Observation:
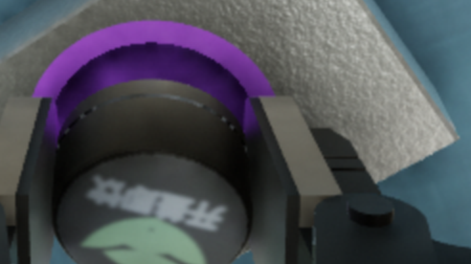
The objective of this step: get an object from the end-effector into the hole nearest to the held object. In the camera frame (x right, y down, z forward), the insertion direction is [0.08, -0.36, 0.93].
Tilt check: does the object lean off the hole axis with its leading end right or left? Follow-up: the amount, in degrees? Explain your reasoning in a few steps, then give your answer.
Leading end at (151,153)
10 mm back along its center line: (151,199)
If it were straight, that would be at (150,190)
The difference has a component of 1.3 px right
At about 6.73 px/mm, that's 1.3 / 6.73 = 0.2 mm
Its rear end leans asin(0.2 / 10) = 1° that way, so its leading end points left
Final answer: Left, 1°
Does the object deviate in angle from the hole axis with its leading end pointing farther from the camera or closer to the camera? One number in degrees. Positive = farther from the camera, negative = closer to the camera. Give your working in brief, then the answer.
Leading end at (151,153)
10 mm back along its center line: (151,199)
If it were straight, that would be at (150,190)
The difference has a component of 9.4 px farther from the camera
At about 5.63 px/mm, that's 9.4 / 5.63 = 1.7 mm
Its rear end leans asin(1.7 / 10) = 10° that way, so its leading end points closer to the camera
Final answer: -10
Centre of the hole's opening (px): (153,135)
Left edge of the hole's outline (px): (50,131)
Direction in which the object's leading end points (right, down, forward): [0.06, -0.52, 0.86]
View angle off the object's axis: 43°
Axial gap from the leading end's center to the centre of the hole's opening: 5.1 mm
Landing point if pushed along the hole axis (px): (152,135)
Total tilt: 10°
